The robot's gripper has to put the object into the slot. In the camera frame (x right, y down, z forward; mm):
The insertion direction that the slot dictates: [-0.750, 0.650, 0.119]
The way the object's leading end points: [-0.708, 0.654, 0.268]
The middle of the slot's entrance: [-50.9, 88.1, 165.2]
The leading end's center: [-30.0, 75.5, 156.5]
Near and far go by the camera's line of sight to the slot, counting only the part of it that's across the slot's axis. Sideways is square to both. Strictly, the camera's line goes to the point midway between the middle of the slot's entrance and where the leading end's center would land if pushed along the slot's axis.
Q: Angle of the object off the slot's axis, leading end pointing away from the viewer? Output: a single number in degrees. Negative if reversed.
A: +9

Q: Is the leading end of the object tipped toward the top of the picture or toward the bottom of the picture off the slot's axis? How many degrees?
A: 0°

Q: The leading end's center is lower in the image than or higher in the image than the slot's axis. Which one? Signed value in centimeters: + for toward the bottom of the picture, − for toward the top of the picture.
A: +0.54

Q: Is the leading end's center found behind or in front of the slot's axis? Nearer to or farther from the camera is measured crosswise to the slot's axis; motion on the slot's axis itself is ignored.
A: In front
